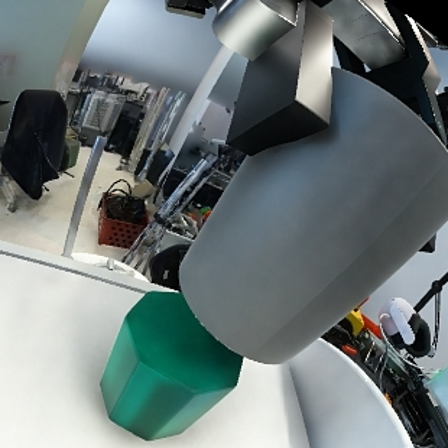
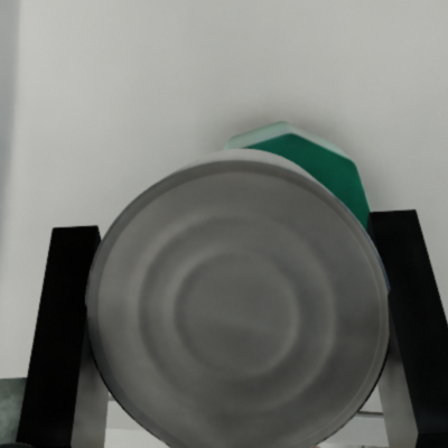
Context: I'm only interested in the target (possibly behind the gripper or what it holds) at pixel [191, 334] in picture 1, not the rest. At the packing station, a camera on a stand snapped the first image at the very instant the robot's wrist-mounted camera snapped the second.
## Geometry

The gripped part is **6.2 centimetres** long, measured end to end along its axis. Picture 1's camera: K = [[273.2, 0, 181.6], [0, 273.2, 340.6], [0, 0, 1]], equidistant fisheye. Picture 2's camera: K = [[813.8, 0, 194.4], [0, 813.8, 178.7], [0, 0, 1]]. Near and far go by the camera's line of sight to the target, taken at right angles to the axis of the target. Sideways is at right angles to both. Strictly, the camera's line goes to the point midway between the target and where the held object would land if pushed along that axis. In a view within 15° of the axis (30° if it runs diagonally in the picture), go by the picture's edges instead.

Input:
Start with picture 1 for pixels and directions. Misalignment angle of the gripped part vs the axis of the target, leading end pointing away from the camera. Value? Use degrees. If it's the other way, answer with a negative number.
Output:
3
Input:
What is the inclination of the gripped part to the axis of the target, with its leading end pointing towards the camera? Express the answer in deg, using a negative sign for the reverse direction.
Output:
-3
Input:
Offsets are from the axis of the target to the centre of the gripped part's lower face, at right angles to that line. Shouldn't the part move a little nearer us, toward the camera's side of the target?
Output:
Yes
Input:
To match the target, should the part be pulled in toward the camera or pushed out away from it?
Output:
Pulled in
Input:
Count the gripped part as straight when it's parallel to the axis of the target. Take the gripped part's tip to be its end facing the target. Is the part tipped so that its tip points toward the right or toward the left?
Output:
Its tip points toward the left.
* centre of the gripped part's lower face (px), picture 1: [243, 302]
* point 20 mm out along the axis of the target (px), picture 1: [224, 286]
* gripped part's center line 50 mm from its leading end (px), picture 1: [361, 165]
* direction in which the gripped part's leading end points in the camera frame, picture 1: [-0.43, 0.54, 0.72]
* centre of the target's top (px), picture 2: [286, 221]
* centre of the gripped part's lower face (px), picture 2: [241, 248]
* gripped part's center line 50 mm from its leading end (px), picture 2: [237, 297]
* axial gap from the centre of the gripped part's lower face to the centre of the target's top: 15.2 mm
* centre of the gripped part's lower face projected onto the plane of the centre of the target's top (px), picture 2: [241, 233]
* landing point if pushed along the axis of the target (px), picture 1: [218, 334]
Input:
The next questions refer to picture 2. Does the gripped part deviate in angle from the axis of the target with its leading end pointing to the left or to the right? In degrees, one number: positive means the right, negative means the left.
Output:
1
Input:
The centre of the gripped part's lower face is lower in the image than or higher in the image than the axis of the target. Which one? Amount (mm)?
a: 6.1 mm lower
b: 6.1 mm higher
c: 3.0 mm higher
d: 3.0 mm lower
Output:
d
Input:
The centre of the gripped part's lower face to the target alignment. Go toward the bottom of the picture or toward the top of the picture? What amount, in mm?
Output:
up, 3.0 mm
